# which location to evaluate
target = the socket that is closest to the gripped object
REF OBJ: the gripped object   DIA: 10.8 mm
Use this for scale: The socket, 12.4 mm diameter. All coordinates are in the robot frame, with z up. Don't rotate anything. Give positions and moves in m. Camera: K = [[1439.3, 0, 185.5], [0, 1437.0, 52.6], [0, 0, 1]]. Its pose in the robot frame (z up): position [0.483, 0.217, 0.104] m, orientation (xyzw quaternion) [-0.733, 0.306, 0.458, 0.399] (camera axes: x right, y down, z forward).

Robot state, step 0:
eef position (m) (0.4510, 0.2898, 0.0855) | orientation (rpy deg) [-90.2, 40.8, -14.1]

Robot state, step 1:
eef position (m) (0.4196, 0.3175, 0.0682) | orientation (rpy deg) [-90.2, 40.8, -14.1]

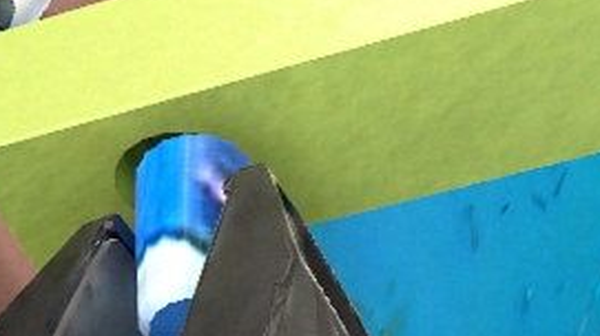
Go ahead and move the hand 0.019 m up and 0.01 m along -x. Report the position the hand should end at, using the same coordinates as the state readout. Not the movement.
(0.4096, 0.3175, 0.0872)
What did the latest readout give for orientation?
[-90.2, 40.8, -14.1]
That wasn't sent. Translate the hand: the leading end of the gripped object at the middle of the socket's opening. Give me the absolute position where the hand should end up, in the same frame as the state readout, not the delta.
(0.4150, 0.3240, 0.0673)
